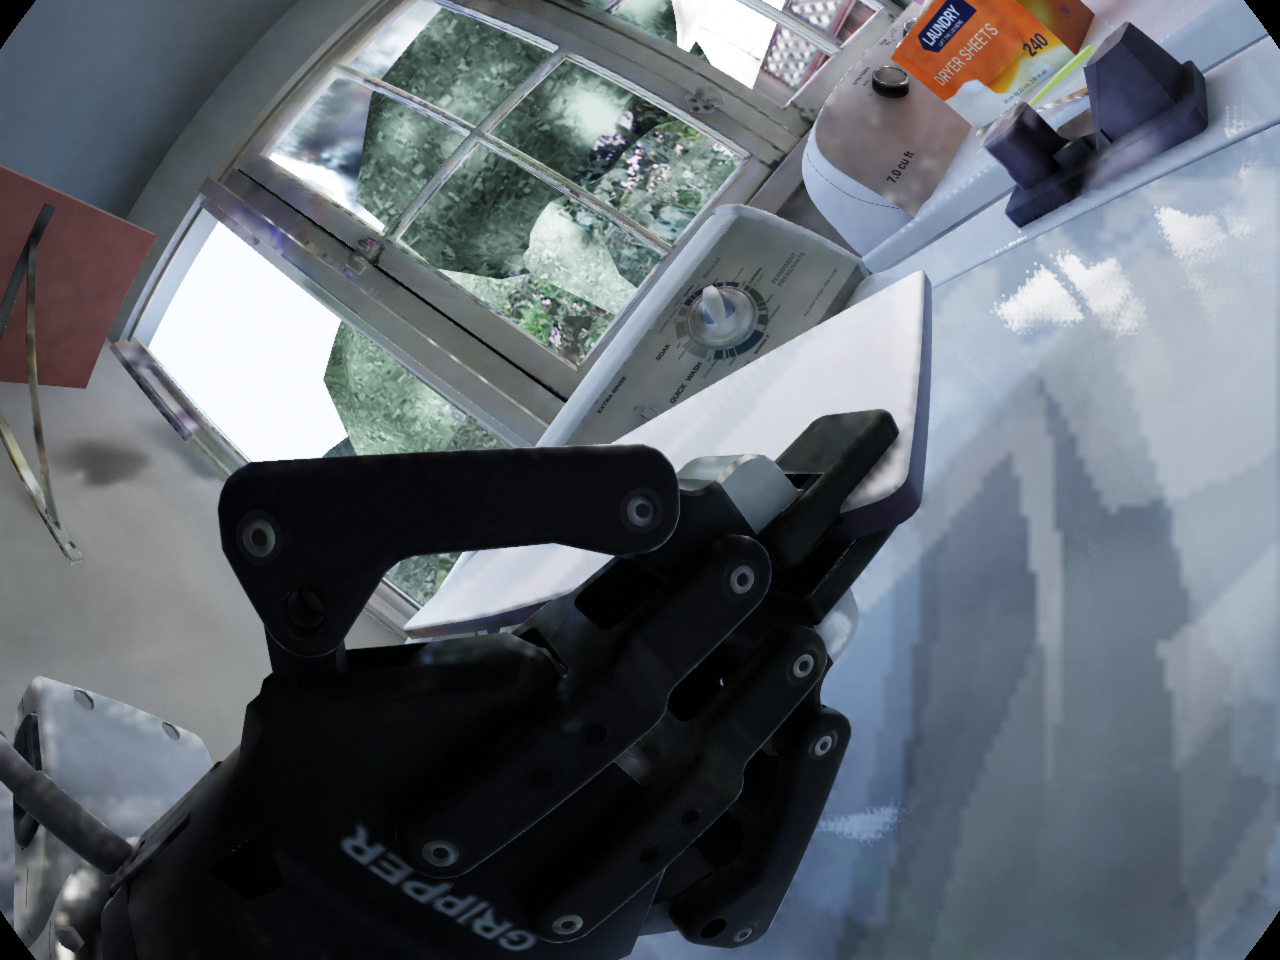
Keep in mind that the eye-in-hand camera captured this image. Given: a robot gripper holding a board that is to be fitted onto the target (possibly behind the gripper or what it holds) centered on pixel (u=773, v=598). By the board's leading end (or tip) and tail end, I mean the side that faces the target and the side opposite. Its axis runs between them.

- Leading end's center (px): (625, 492)
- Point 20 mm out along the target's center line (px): (739, 574)
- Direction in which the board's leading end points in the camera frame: [0.60, 0.77, 0.21]
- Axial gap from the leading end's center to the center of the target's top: 80.2 mm
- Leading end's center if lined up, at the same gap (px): (626, 492)
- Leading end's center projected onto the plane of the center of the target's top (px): (769, 596)
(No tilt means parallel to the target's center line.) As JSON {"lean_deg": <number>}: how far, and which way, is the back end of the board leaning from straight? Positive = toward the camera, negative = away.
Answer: {"lean_deg": 10}
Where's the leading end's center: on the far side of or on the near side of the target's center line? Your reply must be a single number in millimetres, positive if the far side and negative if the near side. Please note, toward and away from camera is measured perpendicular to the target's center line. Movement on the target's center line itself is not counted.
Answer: +5.6
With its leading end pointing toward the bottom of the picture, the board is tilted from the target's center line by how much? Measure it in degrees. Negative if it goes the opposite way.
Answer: +15
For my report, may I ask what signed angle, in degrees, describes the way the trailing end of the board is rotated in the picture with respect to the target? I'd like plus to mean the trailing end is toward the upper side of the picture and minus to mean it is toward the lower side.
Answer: +15°
